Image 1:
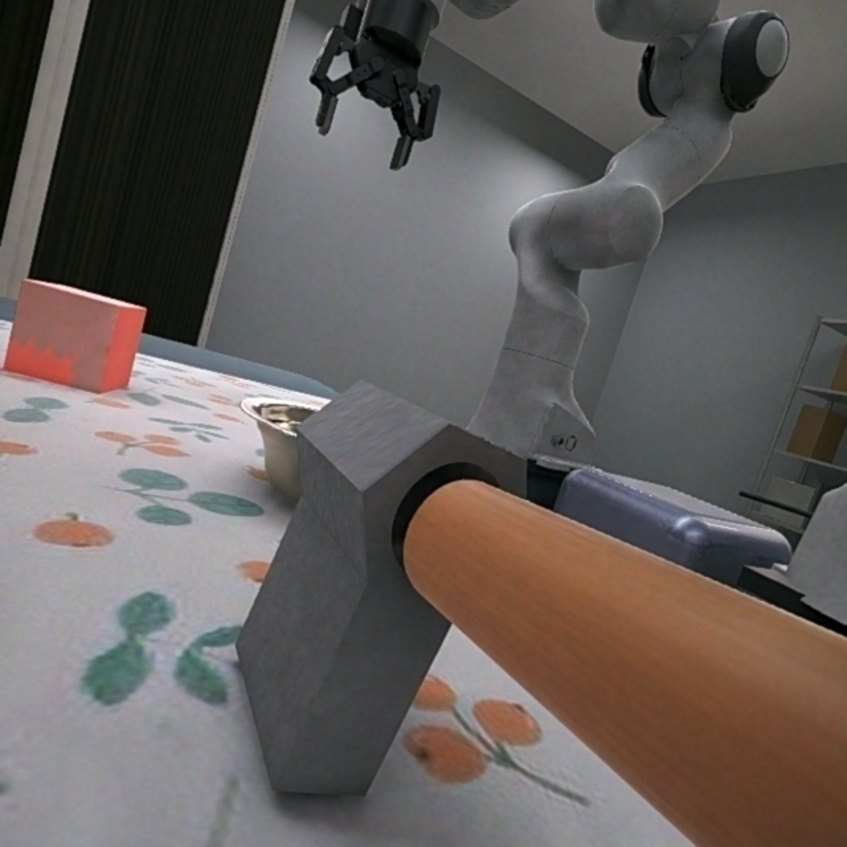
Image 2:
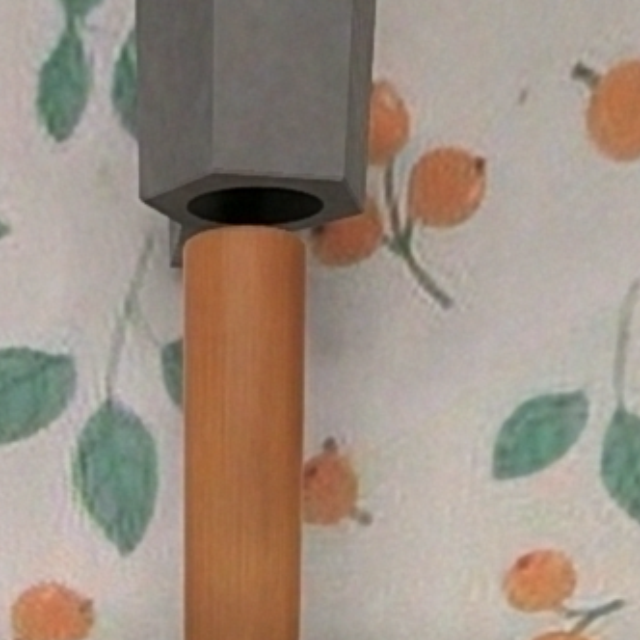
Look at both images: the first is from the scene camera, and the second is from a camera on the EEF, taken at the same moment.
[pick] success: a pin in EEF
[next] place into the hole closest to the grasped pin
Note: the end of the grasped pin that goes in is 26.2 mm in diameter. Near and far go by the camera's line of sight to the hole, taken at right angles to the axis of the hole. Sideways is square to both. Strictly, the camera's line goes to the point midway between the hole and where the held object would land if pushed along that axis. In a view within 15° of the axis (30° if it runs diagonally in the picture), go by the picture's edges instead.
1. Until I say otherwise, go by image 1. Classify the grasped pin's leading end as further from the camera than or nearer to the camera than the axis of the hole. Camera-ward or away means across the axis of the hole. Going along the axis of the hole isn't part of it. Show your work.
Image 1: leading end at (457, 540), hole at (450, 524)
Image 2: leading end at (245, 245), hole at (254, 208)
Let g be the gap along the axis, d the offset away from image 1's camera, and s the offset downward in image 1
s ≈ 1.7 mm
In image 1 it looks 3.0 mm out along the axis: 0.6 g + 0.8 d - 0.01 s = 3.0
In image 2 it looks 6.7 mm out along the axis: 0.97 g + 0.11 d + 0.22 s = 6.7
Solving: g = 6.7 mm, d = -1.2 mm
Final answer: nearer
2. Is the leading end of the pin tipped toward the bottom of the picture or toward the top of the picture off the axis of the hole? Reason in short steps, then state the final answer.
Leading end at (457, 540)
50 mm back along its center line: (655, 669)
If it were straight, that would be at (644, 697)
The difference has a component of 28.9 px toward the top of the picture
At about 7.85 px/mm, that's 28.9 / 7.85 = 3.7 mm
Its rear end leans asin(3.7 / 50) = 4° that way, so its leading end points toward the bottom of the picture
Final answer: down
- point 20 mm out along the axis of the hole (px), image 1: (501, 565)
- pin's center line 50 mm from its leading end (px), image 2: (242, 491)
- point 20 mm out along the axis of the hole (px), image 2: (252, 314)
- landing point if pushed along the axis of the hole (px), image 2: (245, 209)
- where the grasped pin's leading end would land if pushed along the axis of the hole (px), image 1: (442, 527)
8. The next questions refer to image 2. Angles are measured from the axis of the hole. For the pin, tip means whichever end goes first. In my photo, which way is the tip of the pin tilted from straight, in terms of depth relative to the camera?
Away from the camera
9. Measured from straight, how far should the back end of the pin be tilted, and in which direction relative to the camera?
5°, away from the camera
